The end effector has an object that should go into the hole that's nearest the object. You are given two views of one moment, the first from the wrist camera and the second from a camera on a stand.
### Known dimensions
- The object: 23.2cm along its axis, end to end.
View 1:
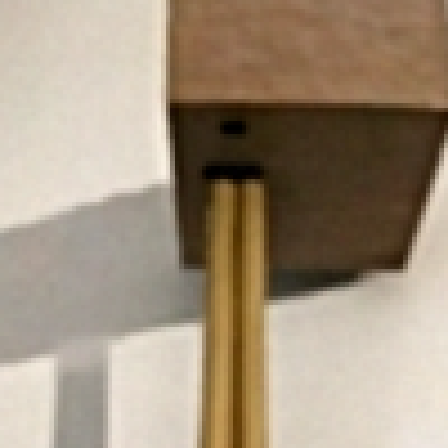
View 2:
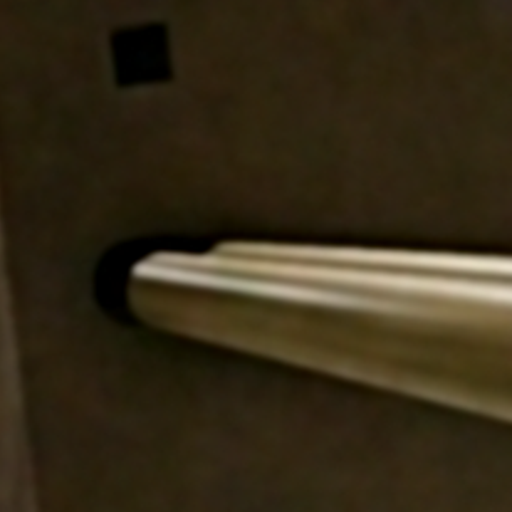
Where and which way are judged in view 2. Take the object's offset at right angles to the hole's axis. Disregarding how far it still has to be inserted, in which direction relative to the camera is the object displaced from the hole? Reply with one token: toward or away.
away
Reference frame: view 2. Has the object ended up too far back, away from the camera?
Yes
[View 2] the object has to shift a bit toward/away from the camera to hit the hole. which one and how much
toward, 0.8 mm
